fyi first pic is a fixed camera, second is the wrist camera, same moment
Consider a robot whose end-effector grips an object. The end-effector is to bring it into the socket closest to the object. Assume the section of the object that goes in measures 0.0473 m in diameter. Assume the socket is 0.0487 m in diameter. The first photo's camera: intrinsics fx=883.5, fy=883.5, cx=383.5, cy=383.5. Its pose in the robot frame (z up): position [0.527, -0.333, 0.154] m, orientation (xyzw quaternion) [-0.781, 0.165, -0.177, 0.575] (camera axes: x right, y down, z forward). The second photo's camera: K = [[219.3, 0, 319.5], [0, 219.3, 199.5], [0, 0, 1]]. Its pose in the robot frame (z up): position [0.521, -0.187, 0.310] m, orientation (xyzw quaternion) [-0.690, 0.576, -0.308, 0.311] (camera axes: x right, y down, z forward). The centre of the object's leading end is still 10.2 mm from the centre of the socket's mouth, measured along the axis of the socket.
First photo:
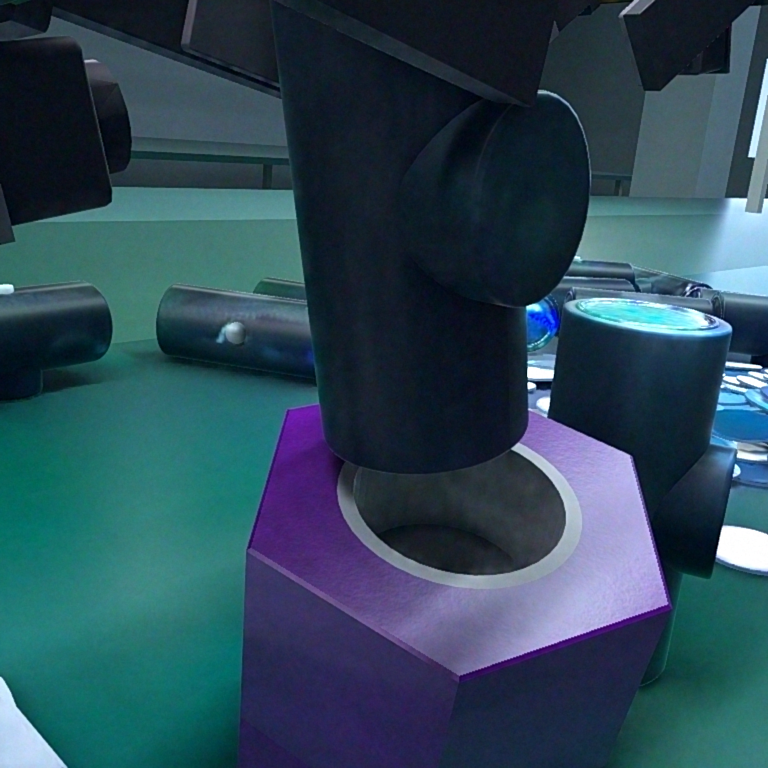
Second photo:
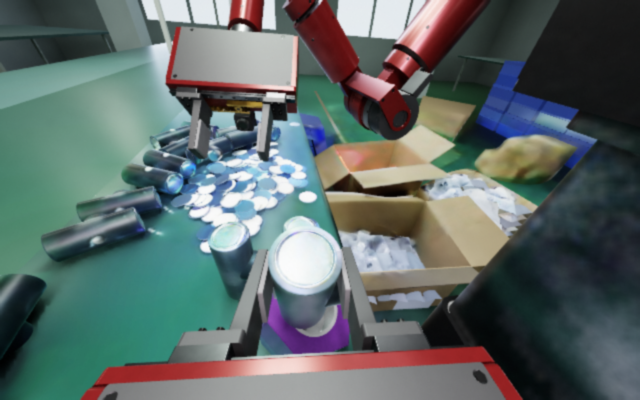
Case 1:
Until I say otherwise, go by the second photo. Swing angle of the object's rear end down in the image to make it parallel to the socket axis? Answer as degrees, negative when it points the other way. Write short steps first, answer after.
Leading end at [302, 302]
50 mm back along its center line: [303, 286]
If it were straight, that would be at [318, 284]
The difference has a component of 3.3 px down in the image
At about 1.17 px/mm, that's 3.3 / 1.17 = 2.8 mm
Its rear end leans asin(2.8 / 50) = 3° that way, so its leading end points up in the image
Final answer: -3

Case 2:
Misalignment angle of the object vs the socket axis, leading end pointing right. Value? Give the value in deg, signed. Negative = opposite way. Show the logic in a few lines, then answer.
Leading end at [302, 302]
50 mm back along its center line: [303, 286]
If it were straight, that would be at [318, 284]
The difference has a component of 14.0 px left
At about 1.13 px/mm, that's 14.0 / 1.13 = 12.4 mm
Its rear end leans asin(12.4 / 50) = 14° that way, so its leading end points right
Final answer: 14
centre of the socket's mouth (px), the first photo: [459, 496]
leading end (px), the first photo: [425, 428]
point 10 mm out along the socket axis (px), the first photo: [466, 462]
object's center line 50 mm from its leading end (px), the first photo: [410, 214]
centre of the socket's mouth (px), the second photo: [313, 306]
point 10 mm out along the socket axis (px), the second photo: [316, 303]
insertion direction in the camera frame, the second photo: [-0.32, 0.64, 0.70]
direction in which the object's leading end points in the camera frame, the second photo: [-0.08, 0.63, 0.77]
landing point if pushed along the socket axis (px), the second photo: [300, 305]
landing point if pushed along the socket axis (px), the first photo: [419, 462]
